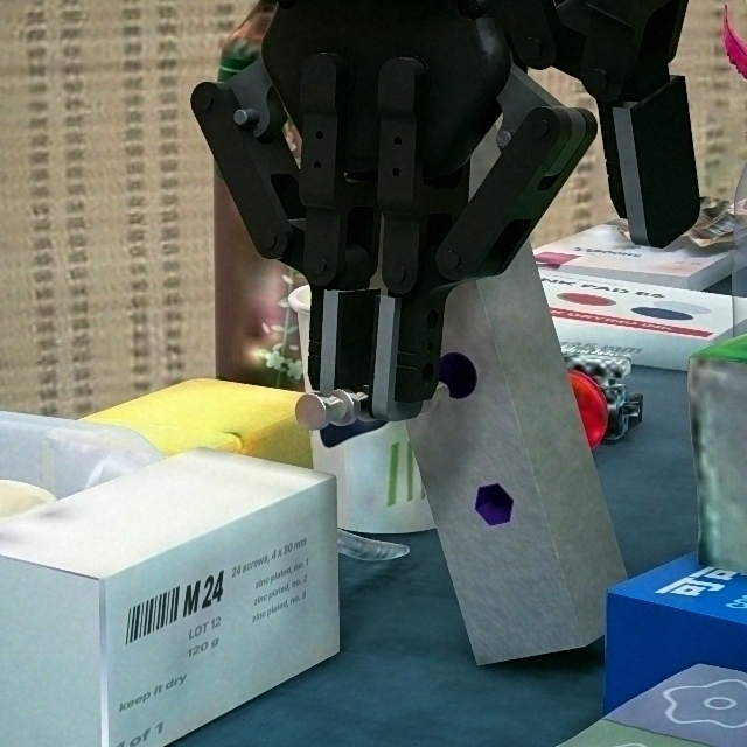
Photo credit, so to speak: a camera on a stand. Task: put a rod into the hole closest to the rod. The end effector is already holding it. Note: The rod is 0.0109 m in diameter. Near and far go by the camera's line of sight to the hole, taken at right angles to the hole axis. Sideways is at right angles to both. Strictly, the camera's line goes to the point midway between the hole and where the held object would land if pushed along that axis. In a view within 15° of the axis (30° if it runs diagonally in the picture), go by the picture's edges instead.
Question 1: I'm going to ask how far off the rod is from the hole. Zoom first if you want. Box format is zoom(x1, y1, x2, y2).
zoom(370, 350, 490, 470)
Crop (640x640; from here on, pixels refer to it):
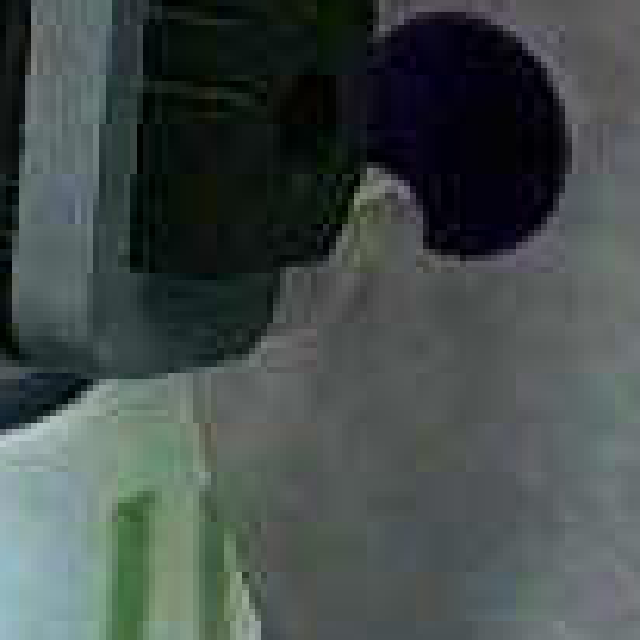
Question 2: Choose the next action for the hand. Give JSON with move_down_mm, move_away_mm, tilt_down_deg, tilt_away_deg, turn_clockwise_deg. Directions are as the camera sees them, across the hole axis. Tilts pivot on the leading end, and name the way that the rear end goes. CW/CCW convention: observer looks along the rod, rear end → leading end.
{"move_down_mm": -2.9, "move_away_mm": -2.3, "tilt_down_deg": 7, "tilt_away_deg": 3, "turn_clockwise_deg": 0}
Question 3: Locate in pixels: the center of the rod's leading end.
[381, 223]
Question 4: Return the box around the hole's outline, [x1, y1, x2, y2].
[357, 23, 561, 249]
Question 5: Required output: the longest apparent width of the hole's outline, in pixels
232 px
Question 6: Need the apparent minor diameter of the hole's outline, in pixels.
198 px
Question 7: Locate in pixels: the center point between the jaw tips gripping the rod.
[12, 209]
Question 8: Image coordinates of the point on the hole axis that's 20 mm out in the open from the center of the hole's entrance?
[296, 205]
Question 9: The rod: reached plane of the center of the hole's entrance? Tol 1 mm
no
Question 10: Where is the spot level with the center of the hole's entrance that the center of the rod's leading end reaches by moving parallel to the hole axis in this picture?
[448, 194]
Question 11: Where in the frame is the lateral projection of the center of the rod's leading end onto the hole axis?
[391, 164]
